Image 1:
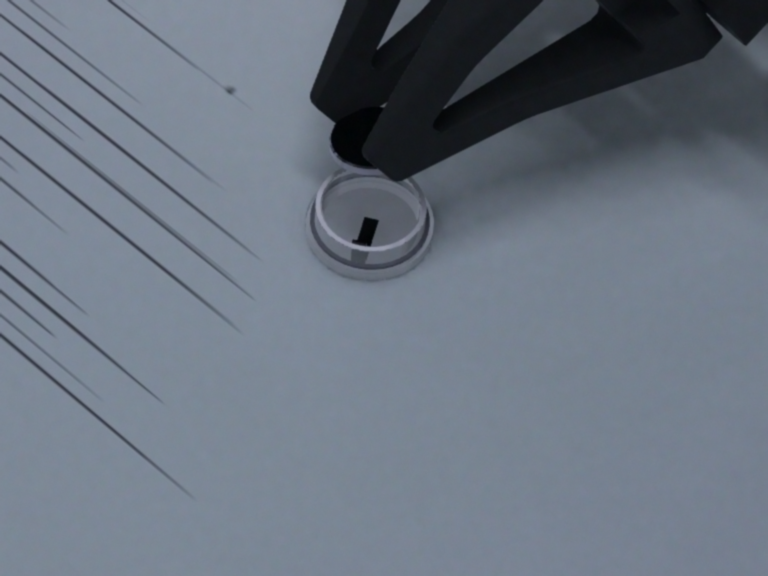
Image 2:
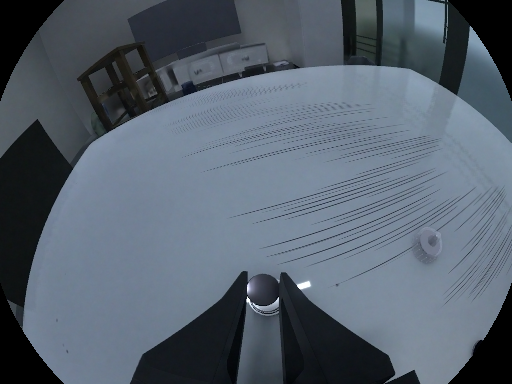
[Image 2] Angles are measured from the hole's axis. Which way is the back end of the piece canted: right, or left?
It's canted right.

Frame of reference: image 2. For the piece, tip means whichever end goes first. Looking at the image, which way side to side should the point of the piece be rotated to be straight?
Right

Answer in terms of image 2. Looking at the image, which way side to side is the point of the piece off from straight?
Left
